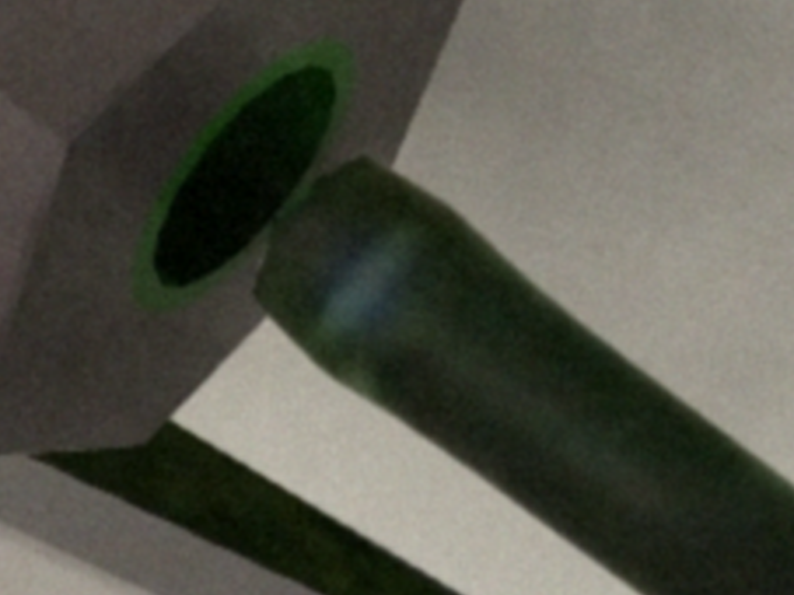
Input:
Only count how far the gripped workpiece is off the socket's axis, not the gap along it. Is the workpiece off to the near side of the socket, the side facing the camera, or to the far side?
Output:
far
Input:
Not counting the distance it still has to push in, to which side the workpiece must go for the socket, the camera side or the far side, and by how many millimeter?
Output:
To the camera side, 7.9 mm.
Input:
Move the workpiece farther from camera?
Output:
No
